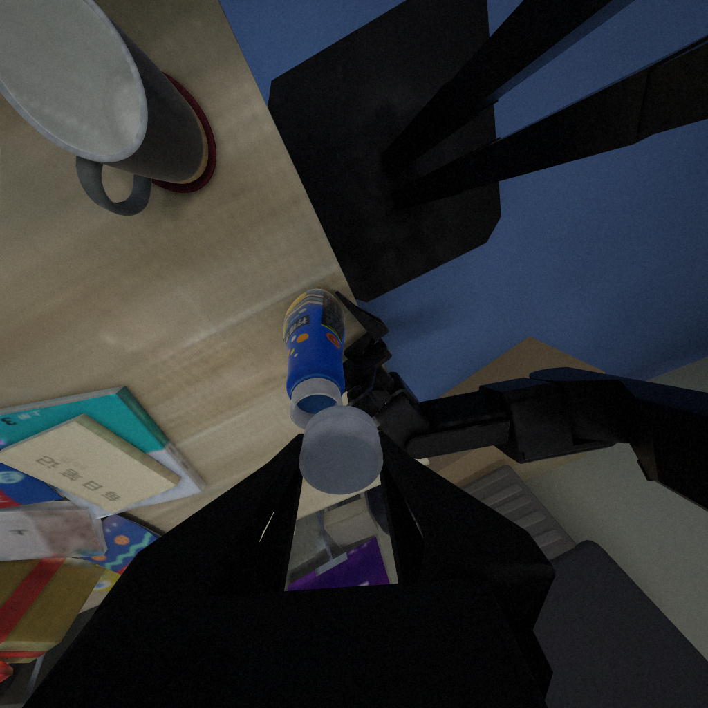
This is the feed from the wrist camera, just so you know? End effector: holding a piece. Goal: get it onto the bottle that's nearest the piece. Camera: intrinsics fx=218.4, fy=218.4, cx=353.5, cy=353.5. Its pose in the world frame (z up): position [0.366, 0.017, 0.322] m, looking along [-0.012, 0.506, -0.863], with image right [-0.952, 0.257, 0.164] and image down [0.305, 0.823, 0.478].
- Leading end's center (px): (341, 436)
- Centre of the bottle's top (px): (316, 412)
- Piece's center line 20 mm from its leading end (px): (341, 465)
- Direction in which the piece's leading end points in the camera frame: [-0.06, -0.33, 0.94]
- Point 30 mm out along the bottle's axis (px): (318, 452)
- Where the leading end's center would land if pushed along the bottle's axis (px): (337, 406)
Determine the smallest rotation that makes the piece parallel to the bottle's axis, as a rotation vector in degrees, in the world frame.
[-11, -3, 0]
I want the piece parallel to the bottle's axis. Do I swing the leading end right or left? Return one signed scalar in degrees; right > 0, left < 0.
-6
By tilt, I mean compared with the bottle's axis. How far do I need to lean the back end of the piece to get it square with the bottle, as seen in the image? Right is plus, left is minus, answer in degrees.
6°
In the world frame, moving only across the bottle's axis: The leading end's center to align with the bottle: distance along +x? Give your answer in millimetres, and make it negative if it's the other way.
13.7
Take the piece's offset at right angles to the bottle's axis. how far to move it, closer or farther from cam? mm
farther, 3.2 mm
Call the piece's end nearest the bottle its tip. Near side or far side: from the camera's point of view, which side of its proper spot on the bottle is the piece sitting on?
Near side
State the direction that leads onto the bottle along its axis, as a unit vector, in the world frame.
[0.00, 0.00, -1.00]
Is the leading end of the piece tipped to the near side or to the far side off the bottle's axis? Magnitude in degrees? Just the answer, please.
Far side, 10°
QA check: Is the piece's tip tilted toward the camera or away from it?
The tip is tilted 10° away from the camera.
